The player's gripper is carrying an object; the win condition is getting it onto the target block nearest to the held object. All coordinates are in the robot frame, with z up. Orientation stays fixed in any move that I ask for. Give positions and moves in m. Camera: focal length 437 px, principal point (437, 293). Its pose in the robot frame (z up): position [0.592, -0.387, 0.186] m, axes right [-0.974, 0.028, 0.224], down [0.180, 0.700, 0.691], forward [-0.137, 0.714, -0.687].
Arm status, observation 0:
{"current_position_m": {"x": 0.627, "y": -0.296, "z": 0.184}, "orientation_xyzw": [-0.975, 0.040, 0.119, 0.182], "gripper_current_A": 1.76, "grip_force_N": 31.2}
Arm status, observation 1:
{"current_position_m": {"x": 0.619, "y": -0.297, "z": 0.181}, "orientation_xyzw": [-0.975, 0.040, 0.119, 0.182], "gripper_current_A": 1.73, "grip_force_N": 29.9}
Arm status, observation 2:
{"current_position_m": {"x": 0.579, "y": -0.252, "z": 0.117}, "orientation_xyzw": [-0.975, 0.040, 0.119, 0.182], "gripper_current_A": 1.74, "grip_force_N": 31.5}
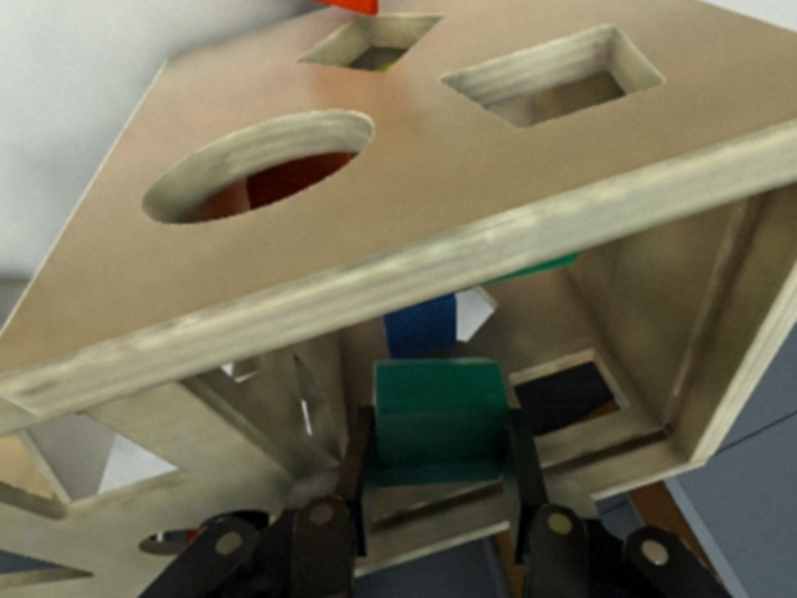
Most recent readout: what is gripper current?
1.74 A
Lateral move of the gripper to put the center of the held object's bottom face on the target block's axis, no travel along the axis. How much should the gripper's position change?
{"x": -0.002, "y": 0.003, "z": 0.000}
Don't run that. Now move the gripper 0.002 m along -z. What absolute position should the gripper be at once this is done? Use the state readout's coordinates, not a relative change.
{"x": 0.579, "y": -0.252, "z": 0.115}
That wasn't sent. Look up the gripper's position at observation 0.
{"x": 0.627, "y": -0.296, "z": 0.184}
